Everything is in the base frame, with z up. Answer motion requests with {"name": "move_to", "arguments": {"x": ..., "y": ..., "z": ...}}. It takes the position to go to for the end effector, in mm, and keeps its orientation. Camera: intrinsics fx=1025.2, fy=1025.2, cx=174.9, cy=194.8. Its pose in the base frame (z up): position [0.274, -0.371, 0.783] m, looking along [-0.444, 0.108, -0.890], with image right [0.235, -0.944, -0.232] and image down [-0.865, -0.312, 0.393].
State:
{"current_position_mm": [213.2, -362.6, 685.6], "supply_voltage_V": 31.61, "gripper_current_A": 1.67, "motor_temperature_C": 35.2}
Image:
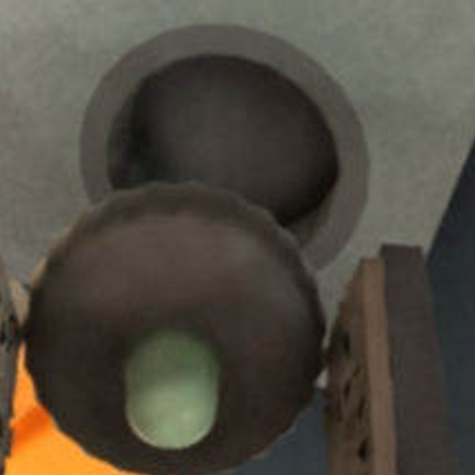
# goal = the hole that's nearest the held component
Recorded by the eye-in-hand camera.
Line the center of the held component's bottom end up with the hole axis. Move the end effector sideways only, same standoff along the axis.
{"name": "move_to", "arguments": {"x": 216.6, "y": -359.6, "z": 685.6}}

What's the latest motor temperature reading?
35.2 C

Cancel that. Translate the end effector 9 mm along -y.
{"name": "move_to", "arguments": {"x": 213.2, "y": -371.6, "z": 685.6}}
